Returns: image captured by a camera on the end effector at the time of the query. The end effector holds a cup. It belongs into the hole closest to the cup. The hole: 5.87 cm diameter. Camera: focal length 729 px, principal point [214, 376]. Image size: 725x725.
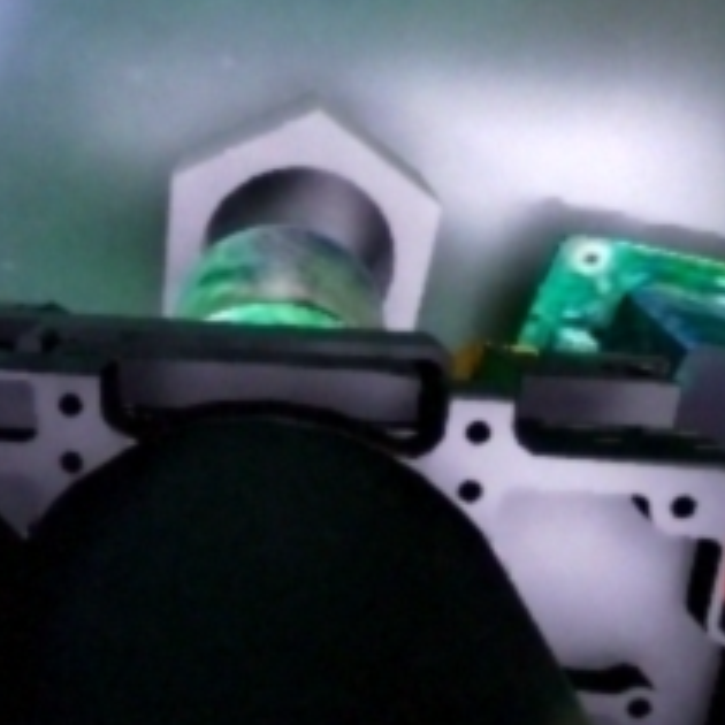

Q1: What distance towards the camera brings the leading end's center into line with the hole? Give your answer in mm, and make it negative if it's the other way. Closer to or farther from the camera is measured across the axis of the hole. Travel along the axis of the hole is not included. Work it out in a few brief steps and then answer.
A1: Leading end at [278, 323], hole at [295, 265]
Gap along the axis ≈ 25.2 mm
Pushed straight in, it lands at [278, 290]
Its miss has a component of 24.3 px away from the camera
Scale that way ≈ 3.11 px/mm
Offset = 24.3 / 3.11 = 7.8 mm
Answer: 7.8

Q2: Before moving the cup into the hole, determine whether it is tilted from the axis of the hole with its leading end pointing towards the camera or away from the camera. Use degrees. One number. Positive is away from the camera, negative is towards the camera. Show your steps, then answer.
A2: Leading end at [278, 323]
10 mm back along its center line: [276, 339]
If it were straight, that would be at [277, 339]
The difference has a component of 0.6 px away from the camera
At about 3.43 px/mm, that's 0.6 / 3.43 = 0.2 mm
Its rear end leans asin(0.2 / 10) = 1° that way, so its leading end points towards the camera
Answer: -1

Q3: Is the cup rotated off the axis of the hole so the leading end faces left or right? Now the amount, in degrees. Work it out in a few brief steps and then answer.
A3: Leading end at [278, 323]
10 mm back along its center line: [276, 339]
If it were straight, that would be at [277, 339]
The difference has a component of 0.7 px left
At about 3.79 px/mm, that's 0.7 / 3.79 = 0.2 mm
Its rear end leans asin(0.2 / 10) = 1° that way, so its leading end points right
Answer: right, 1 degree
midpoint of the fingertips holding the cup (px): [271, 409]
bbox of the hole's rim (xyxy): [198, 166, 395, 353]
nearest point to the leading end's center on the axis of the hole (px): [296, 297]
